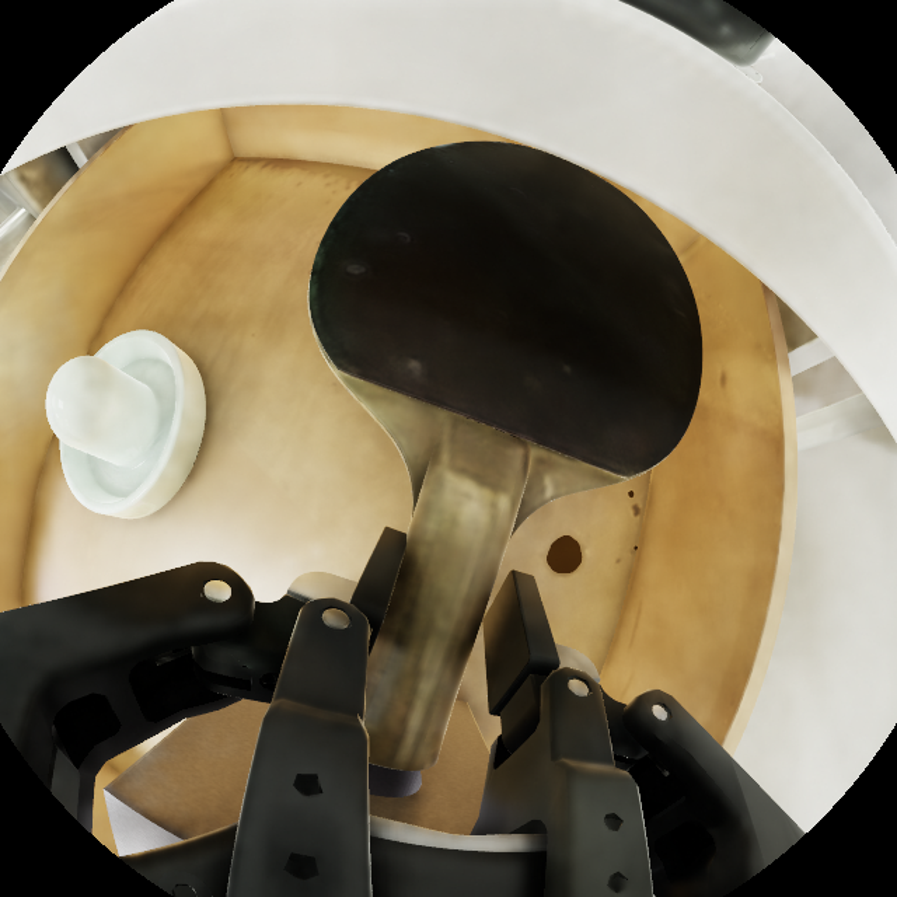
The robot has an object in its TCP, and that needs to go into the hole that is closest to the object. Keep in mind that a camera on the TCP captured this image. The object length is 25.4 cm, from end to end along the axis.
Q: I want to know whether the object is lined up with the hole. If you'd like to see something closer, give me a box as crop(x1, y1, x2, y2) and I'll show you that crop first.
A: crop(160, 350, 680, 870)
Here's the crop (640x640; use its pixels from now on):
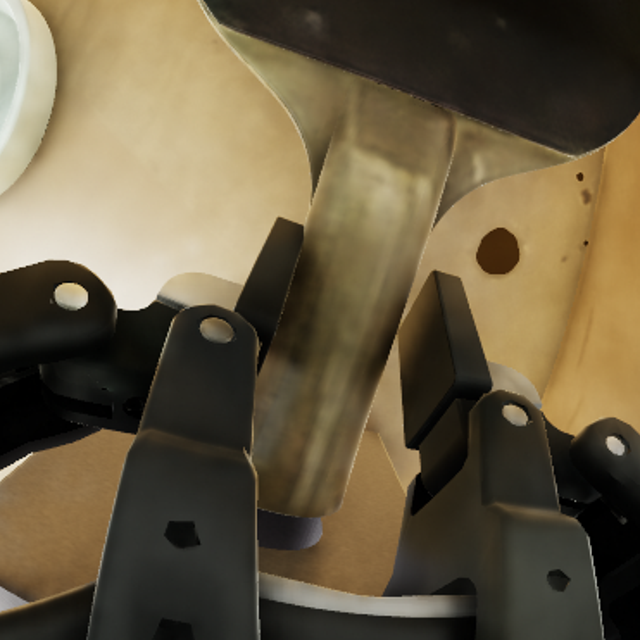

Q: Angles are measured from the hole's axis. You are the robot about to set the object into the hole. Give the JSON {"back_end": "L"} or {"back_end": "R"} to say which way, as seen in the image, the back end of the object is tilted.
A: {"back_end": "R"}

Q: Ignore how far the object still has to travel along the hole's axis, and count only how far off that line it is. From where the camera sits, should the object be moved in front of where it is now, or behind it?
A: in front

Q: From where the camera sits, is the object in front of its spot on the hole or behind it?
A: behind
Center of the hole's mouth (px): [252, 509]
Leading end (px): [272, 485]
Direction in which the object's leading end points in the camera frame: [-0.32, 0.92, -0.24]
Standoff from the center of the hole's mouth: 8.2 mm
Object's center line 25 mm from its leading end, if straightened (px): [299, 403]
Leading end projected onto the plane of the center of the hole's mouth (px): [264, 508]
